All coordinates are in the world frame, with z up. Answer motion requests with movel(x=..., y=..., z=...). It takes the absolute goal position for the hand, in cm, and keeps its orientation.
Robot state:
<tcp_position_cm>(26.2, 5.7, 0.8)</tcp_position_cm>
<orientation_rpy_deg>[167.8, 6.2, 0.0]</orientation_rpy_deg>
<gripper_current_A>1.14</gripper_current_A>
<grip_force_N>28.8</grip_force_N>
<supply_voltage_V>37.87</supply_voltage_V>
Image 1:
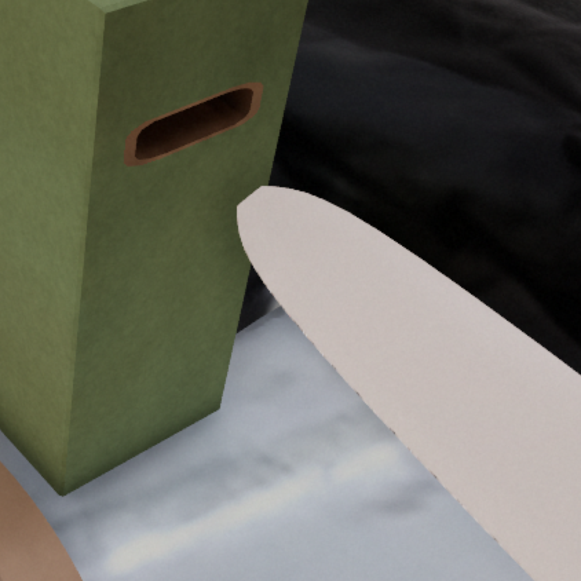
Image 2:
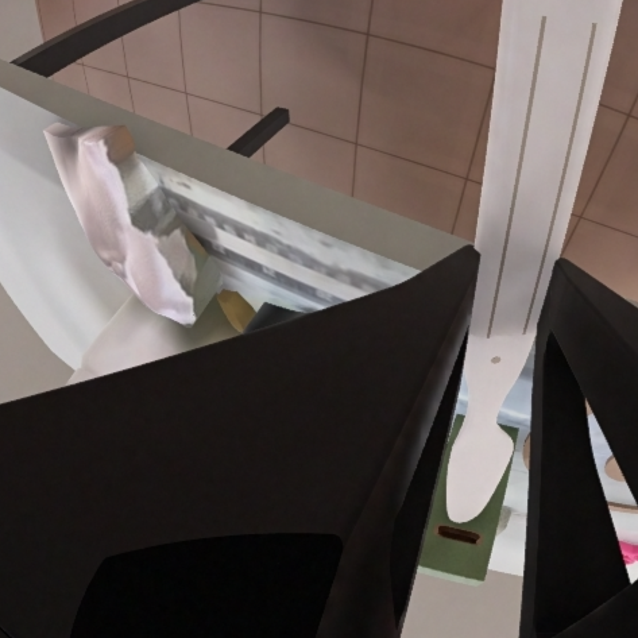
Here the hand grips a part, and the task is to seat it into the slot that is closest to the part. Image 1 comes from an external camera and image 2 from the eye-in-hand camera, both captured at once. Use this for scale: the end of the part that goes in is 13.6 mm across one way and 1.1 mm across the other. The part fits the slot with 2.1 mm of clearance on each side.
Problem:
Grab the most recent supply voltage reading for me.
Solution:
37.87 V
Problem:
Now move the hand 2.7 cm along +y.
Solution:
movel(x=26.2, y=8.4, z=0.8)
